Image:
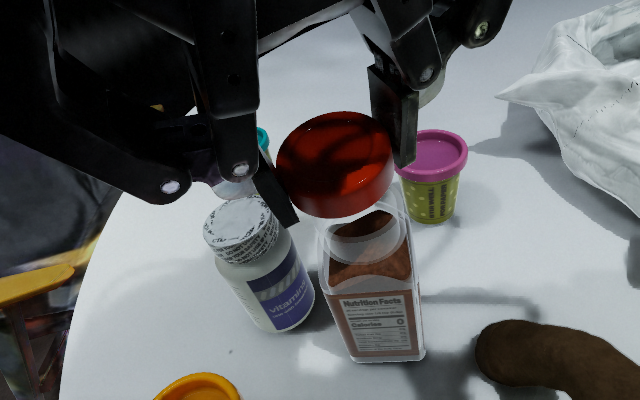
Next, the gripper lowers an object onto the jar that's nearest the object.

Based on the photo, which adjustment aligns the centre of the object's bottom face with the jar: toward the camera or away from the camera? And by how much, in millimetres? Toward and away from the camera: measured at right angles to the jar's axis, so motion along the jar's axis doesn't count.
6 mm toward
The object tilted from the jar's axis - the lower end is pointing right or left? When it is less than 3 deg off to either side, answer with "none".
none
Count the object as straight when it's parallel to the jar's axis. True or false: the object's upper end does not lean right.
true
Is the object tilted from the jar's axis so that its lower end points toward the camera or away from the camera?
away
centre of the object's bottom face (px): [338, 173]
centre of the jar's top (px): [356, 206]
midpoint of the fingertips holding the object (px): [340, 182]
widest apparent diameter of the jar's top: 93 px
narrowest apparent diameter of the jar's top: 64 px
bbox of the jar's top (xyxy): [311, 176, 403, 242]
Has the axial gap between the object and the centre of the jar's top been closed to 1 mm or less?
no
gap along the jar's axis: 15 mm
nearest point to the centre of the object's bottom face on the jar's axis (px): [349, 179]
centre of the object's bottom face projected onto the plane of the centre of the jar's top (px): [345, 199]
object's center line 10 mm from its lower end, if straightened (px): [333, 152]
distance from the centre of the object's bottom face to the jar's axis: 7 mm
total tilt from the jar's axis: 10 deg
